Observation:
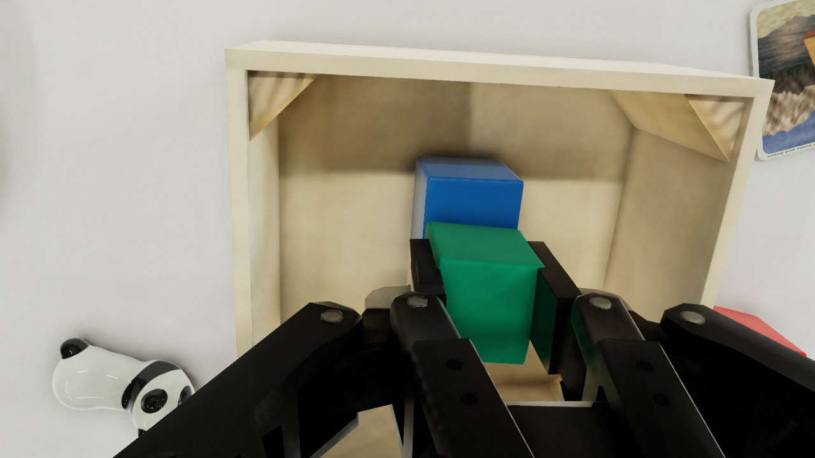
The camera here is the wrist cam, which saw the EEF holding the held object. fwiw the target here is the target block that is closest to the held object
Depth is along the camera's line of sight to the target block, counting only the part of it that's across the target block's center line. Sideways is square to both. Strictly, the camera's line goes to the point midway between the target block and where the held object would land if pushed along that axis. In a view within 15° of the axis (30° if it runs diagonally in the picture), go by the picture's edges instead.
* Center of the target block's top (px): (466, 272)
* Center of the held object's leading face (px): (466, 270)
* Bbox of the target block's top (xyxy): [412, 176, 525, 355]
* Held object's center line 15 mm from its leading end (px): (475, 292)
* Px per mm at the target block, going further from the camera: 2.9
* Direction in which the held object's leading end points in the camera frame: [-0.08, -0.35, 0.93]
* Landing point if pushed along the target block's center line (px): (465, 269)
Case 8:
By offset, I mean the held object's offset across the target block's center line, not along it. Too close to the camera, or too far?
Too close.
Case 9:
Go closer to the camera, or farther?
Farther.
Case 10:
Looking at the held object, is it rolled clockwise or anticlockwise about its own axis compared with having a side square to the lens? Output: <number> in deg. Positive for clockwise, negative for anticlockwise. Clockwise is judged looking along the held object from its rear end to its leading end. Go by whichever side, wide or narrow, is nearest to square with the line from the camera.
29.2
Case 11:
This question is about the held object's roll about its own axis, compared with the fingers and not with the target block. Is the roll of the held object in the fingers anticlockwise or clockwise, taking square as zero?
Clockwise
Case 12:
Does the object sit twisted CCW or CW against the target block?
It sits twisted 3.5° CW.
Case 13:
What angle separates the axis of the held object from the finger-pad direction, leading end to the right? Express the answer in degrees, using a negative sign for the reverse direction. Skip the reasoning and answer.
-1.5
